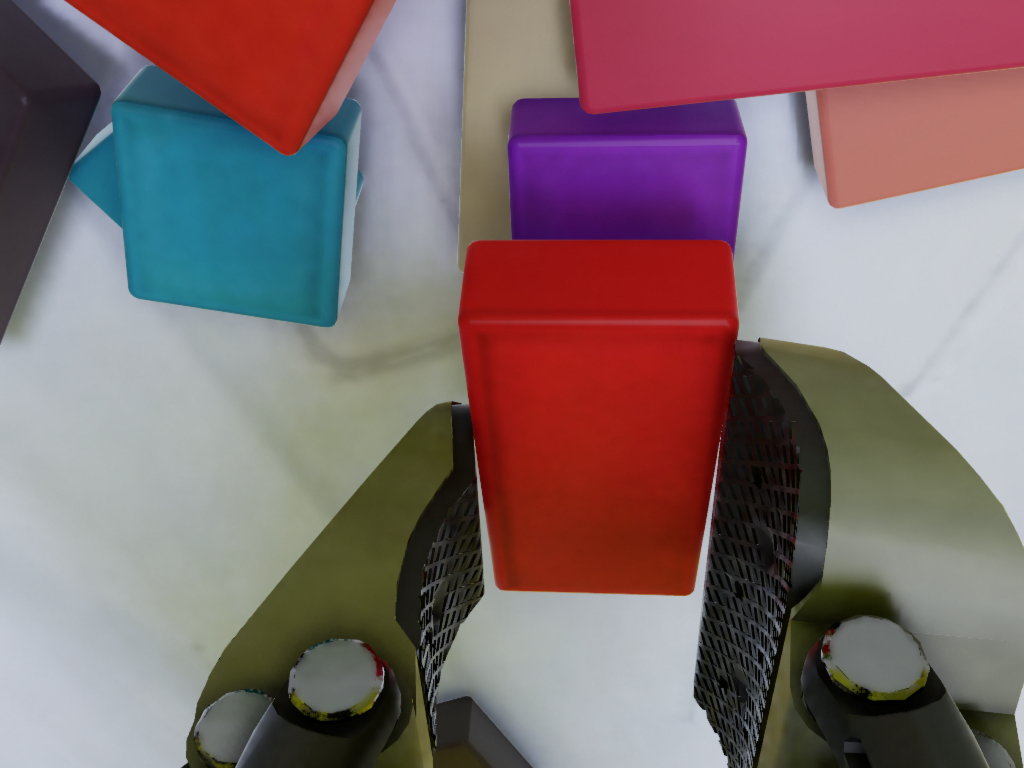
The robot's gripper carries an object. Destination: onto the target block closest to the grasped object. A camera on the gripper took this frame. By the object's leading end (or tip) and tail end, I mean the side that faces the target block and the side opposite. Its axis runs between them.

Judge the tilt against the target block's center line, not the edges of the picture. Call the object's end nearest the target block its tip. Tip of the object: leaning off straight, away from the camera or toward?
Toward

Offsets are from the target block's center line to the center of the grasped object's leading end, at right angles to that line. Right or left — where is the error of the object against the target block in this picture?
Left

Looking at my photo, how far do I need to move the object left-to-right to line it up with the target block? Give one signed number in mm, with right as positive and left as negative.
+3.6 mm

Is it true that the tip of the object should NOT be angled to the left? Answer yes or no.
no

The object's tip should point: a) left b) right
a

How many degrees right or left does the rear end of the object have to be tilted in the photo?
1.7° right.

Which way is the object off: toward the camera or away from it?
Away from the camera, 2.4 mm.
